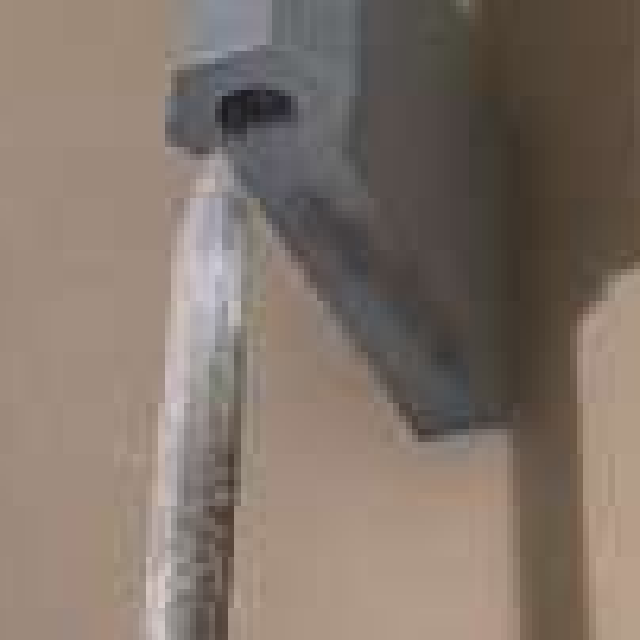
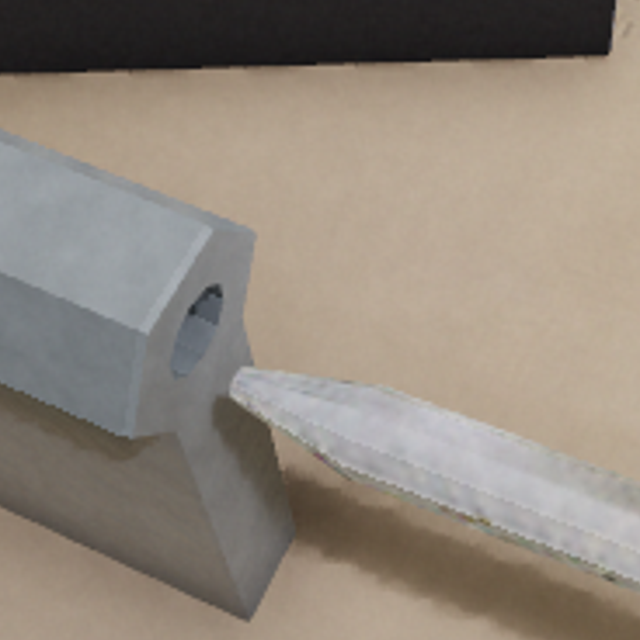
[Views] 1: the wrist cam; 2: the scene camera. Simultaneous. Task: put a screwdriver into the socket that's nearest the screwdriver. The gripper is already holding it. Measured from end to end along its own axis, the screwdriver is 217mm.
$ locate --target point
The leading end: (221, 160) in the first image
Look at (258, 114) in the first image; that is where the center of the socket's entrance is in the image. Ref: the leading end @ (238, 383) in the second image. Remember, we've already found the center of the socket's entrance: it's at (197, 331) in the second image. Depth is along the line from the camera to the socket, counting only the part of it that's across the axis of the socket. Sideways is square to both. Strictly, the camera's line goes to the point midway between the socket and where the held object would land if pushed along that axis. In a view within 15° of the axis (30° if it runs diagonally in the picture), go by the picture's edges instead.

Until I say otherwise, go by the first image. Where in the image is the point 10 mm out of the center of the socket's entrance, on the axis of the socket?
(252, 220)

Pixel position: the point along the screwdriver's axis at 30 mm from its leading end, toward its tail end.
(197, 487)

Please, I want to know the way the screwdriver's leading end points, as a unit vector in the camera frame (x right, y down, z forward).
[0.06, -0.77, 0.64]

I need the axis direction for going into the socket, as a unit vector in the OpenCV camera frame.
[0.06, -0.80, 0.60]

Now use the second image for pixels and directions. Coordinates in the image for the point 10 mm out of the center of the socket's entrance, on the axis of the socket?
(338, 391)

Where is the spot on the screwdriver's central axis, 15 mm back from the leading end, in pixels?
(462, 468)

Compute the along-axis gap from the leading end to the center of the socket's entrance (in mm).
4.4 mm

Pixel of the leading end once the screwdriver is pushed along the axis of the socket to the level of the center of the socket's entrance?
(175, 356)

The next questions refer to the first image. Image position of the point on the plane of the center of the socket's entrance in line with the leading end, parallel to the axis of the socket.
(224, 114)

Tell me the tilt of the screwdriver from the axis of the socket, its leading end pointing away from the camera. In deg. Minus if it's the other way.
3

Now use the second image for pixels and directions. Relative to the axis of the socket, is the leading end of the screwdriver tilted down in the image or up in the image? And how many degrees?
down, 2 deg

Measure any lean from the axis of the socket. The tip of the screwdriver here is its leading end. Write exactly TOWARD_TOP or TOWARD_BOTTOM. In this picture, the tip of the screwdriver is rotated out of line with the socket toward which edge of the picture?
TOWARD_BOTTOM
